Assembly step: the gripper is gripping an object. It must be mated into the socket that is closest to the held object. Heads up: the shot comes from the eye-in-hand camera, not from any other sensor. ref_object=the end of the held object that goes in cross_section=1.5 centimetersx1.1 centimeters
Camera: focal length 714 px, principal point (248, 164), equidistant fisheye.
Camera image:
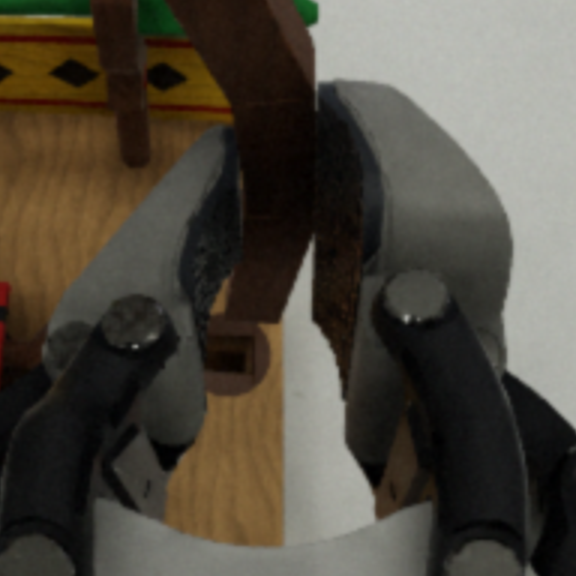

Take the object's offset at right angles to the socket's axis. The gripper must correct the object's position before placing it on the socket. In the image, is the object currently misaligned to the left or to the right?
To the right

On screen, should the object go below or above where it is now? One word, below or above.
below

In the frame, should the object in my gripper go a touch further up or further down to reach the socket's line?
down

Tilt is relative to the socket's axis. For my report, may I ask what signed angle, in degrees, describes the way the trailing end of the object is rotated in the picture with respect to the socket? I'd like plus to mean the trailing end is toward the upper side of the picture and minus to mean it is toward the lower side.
+5°
